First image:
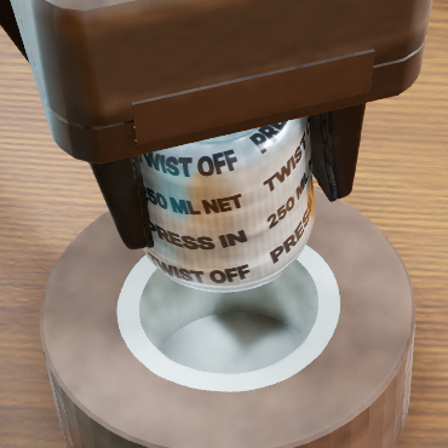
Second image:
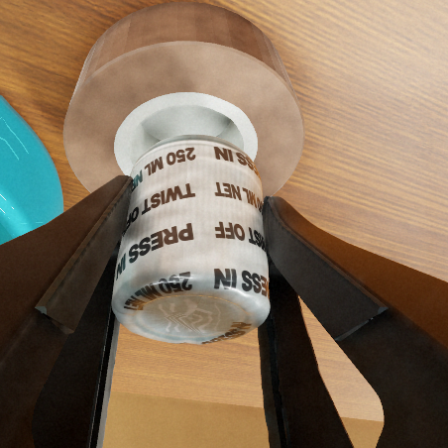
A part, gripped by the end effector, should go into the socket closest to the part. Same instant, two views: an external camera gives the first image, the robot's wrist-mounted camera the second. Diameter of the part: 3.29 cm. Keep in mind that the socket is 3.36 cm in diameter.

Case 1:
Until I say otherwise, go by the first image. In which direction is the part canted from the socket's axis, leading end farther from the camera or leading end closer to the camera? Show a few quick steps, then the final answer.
If it were straight, the part would be seen about 44° from end-on
It's seen about 37° from end-on
Its back end leans 44 - 37 = 7° closer to the camera, so its leading end points farther from the camera
Final answer: farther

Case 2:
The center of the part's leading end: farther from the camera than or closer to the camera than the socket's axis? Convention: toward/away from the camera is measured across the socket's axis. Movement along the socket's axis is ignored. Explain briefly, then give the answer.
The first image: leading end at [226, 227], socket at [229, 303]
The second image: leading end at [195, 174], socket at [186, 151]
Let g be the gap along the axis, d the offset away from the first image's camera, and s the offset to the right in the first image
s ≈ 0.5 mm
In the first image it looks 14.0 mm out along the axis: 0.66 g + 0.76 d = 14.0
In the second image it looks 6.0 mm out along the axis: 0.66 g - 0.71 d + 0.22 s = 6.0
Solving: g = 14.9 mm, d = 5.5 mm
Final answer: farther

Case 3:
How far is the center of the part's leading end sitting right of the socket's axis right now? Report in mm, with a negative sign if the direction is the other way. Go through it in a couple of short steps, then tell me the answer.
Leading end at [226, 227], socket at [229, 303]
Gap along the axis ≈ 14.9 mm
Pushed straight in, it lands at [230, 281]
Its miss has a component of 2.6 px right
Scale that way ≈ 5.3 px/mm
Offset = 2.6 / 5.3 = 0.5 mm
Final answer: 0.5
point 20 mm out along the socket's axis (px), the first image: [224, 230]
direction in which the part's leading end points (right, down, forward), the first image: [-0.04, 0.53, 0.84]
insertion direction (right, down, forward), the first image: [-0.05, 0.63, 0.78]
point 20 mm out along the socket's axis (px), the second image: [187, 203]
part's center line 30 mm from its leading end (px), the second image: [192, 287]
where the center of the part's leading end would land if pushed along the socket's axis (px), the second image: [193, 137]

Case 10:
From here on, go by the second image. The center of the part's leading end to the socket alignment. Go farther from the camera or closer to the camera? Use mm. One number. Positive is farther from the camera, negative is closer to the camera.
5.2
